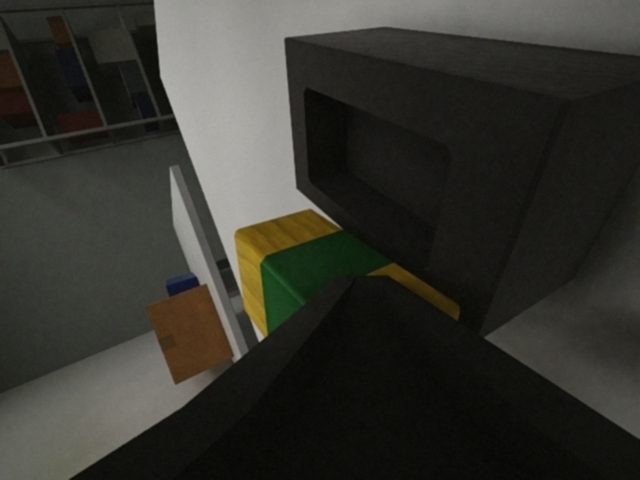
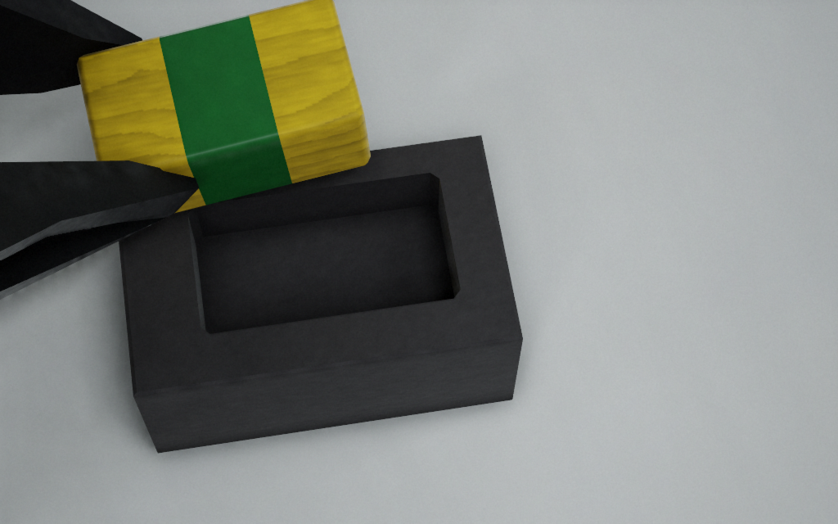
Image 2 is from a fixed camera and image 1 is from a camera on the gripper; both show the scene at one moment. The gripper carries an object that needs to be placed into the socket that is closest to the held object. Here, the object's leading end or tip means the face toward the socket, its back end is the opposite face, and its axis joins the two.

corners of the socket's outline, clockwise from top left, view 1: x=303, y=85, x=453, y=147, x=426, y=275, x=308, y=181
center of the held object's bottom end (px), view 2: x=235, y=136
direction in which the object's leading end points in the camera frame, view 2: [0.03, 0.33, 0.94]
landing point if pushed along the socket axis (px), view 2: x=238, y=150
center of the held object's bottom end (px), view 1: x=367, y=289

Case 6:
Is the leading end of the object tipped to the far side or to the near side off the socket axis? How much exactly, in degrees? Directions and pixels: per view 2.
5.3° to the far side

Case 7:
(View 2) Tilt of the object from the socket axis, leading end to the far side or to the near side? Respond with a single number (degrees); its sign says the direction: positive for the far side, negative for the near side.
+5.3

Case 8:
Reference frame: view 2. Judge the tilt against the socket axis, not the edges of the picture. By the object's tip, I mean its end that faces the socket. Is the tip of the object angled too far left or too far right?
Too far right

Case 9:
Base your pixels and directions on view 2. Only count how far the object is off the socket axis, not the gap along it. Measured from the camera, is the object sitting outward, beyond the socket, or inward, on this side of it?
Outward

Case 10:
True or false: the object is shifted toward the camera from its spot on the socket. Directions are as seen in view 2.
False
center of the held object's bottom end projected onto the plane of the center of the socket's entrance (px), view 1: x=386, y=281
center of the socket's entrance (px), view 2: x=322, y=251
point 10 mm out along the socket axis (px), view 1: x=318, y=182
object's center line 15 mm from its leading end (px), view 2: x=223, y=101

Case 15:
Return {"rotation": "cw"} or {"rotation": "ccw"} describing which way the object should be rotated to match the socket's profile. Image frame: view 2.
{"rotation": "cw"}

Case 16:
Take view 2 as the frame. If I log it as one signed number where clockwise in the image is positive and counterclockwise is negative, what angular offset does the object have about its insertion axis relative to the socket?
-5.2°
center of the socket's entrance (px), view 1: x=357, y=170
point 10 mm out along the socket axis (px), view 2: x=320, y=226
